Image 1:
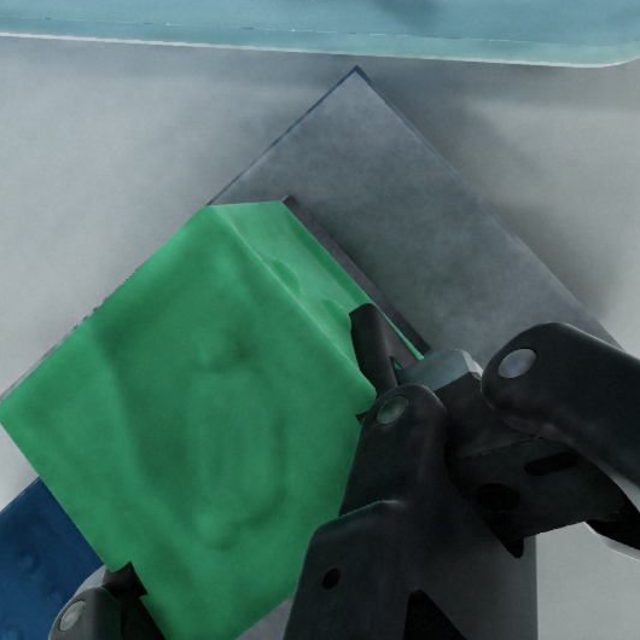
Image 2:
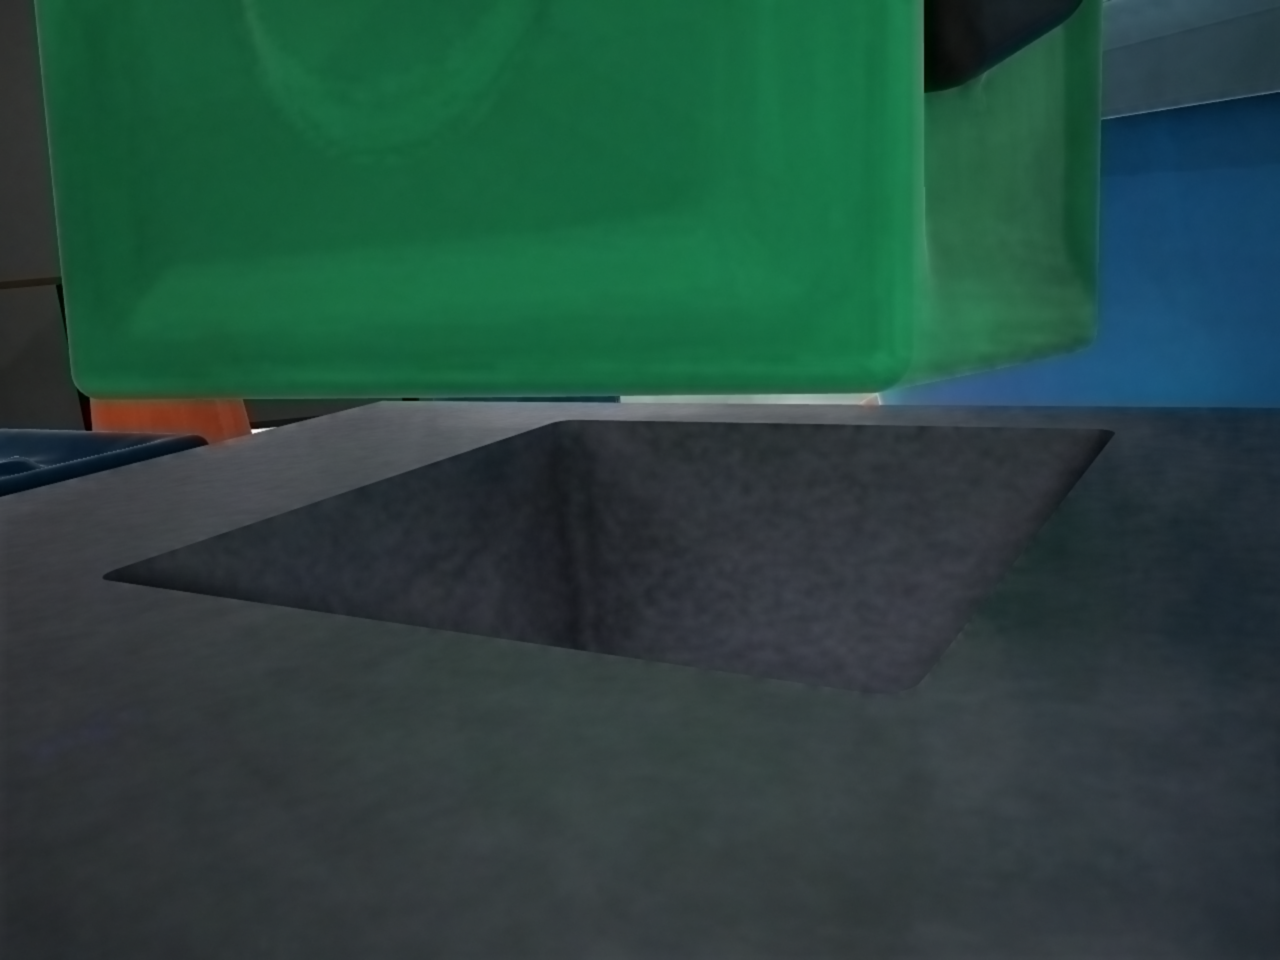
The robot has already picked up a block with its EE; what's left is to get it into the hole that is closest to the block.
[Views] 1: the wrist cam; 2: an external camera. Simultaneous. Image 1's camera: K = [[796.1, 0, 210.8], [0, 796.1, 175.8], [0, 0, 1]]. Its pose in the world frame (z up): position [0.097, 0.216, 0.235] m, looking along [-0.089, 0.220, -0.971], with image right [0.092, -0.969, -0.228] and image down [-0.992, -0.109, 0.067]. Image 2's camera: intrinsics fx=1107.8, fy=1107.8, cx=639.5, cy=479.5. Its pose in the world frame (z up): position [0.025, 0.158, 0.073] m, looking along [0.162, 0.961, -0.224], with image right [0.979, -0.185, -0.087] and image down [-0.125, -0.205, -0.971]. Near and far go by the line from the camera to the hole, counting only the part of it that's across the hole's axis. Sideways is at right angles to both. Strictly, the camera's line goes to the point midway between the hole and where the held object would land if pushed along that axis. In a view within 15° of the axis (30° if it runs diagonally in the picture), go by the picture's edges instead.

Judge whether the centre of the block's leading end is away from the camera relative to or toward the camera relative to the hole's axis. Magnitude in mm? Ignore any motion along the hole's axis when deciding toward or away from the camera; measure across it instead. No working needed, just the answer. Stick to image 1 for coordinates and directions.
0 mm
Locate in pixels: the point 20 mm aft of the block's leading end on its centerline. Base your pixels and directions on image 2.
(631,87)
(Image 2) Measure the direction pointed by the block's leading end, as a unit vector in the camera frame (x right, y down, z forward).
[0.04, 0.99, 0.13]
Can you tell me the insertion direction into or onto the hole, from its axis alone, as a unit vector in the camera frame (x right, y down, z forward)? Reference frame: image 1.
[0.23, -0.07, 0.97]
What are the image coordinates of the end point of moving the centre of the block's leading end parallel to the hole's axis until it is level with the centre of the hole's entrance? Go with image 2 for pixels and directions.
(652,494)
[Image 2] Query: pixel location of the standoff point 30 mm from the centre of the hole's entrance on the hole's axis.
(619,66)
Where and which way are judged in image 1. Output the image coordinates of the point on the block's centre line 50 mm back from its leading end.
(202,437)
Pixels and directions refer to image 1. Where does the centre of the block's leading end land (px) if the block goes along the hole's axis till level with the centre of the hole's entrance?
(278,357)
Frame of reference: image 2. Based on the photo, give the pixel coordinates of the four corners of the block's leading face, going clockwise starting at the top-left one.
(62,402), (546,365), (1101,352), (900,397)
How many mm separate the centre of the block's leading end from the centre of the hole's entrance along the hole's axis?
9 mm
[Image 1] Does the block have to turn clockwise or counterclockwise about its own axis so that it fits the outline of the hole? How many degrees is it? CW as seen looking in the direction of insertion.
clockwise, 1°
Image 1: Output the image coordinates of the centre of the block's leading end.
(272,368)
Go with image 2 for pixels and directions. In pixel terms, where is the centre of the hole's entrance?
(656,495)
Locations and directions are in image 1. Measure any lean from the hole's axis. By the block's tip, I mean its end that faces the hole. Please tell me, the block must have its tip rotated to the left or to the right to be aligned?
To the left.
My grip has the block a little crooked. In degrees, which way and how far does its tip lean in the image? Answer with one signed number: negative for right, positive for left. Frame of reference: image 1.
-6°
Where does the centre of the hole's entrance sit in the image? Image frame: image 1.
(281,357)
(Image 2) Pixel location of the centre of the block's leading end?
(642,374)
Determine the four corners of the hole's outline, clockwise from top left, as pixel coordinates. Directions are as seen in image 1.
(123,341), (289,191), (454,374), (273,517)
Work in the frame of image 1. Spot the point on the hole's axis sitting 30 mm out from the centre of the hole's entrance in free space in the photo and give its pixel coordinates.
(259,400)
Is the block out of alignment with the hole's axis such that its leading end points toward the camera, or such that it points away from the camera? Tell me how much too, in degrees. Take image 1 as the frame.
away, 2°
